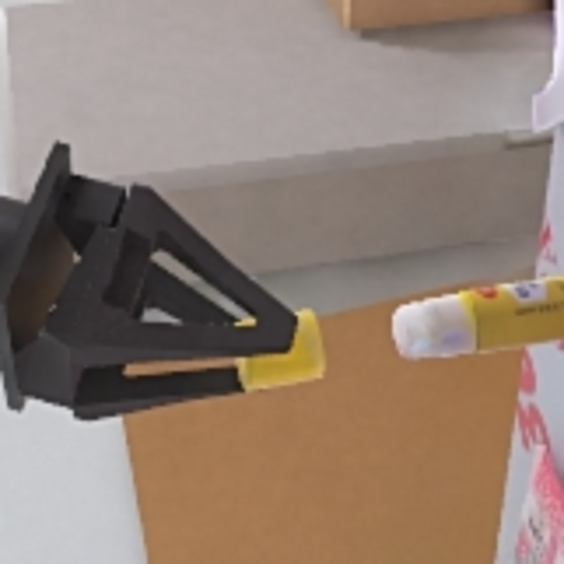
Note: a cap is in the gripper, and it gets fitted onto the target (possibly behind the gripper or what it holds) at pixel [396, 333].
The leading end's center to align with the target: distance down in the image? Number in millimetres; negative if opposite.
1.2
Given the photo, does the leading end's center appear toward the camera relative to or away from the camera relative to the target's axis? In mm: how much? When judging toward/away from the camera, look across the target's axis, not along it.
Hard to tell from this view: probably between 17.0 mm toward and 4.0 mm away. I'd look again from closer, or from another side.
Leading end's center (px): [314, 343]
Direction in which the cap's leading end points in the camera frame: [0.96, -0.13, 0.23]
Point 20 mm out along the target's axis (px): [346, 341]
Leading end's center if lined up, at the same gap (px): [315, 346]
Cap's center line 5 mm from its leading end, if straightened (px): [302, 345]
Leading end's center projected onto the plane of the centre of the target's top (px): [395, 330]
